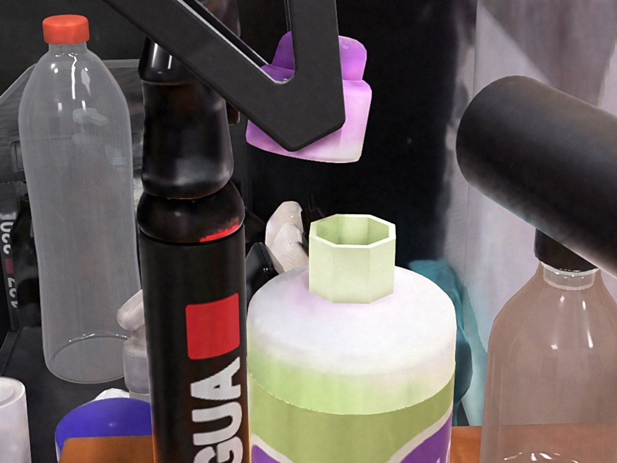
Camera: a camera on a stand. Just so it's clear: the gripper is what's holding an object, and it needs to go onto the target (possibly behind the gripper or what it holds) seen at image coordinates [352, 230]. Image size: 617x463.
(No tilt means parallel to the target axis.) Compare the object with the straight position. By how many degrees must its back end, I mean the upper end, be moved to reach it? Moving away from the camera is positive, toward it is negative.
-11°

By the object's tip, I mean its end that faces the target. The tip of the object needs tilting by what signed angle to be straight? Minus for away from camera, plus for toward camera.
-11°

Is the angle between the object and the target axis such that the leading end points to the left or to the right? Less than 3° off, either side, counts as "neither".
Left

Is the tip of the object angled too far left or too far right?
Too far left

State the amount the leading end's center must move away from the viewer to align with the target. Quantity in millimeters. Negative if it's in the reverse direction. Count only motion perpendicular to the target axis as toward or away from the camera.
0.6
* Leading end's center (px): (302, 151)
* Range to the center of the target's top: 25.5 cm
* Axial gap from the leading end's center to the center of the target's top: 20.5 mm
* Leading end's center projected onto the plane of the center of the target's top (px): (302, 230)
